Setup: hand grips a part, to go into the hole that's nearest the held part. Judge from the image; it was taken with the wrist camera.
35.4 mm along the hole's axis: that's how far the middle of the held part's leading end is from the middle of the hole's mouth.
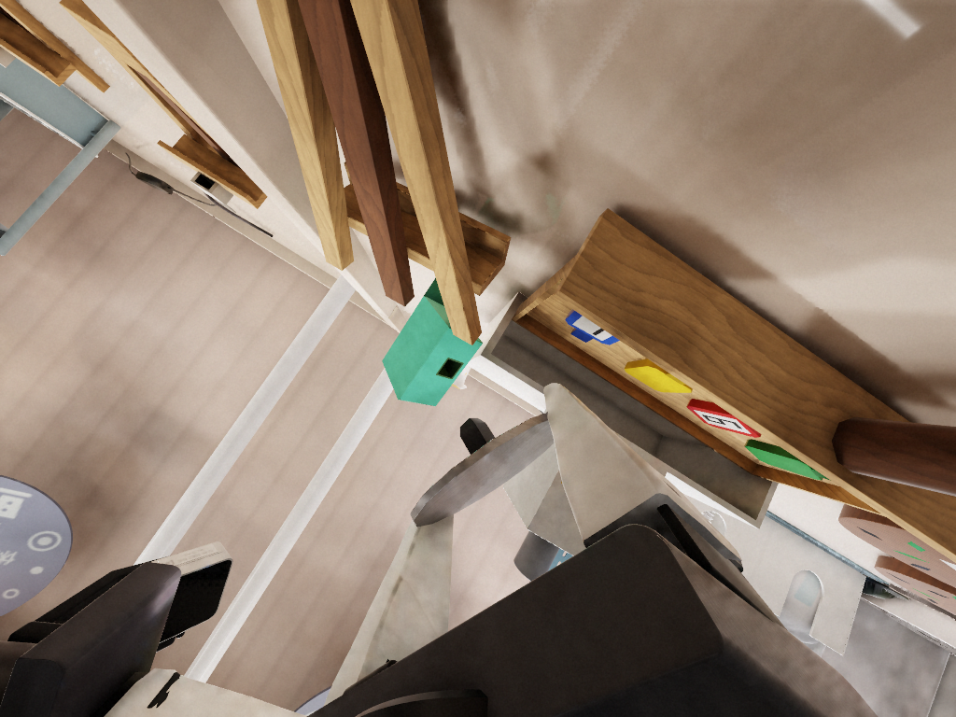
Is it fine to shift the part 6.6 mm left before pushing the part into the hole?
Not yet. That move goes the wrong way. Swing the part's back end 12° to the near side, pivoting on its leading end. Twist it 3° counterclockwise, as seen from its back end. Shift the part 6.6 mm right. Then slide it straight in.

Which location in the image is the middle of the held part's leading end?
(468, 422)

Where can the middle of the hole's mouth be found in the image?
(450, 368)

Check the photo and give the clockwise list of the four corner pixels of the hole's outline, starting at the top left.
(448, 359), (462, 363), (451, 378), (437, 373)

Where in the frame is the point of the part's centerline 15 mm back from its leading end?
(485, 449)

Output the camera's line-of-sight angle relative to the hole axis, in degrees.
47

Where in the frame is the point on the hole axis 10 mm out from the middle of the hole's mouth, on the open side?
(457, 380)

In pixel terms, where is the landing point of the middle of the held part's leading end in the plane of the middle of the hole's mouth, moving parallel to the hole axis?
(439, 375)

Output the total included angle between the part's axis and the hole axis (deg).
12
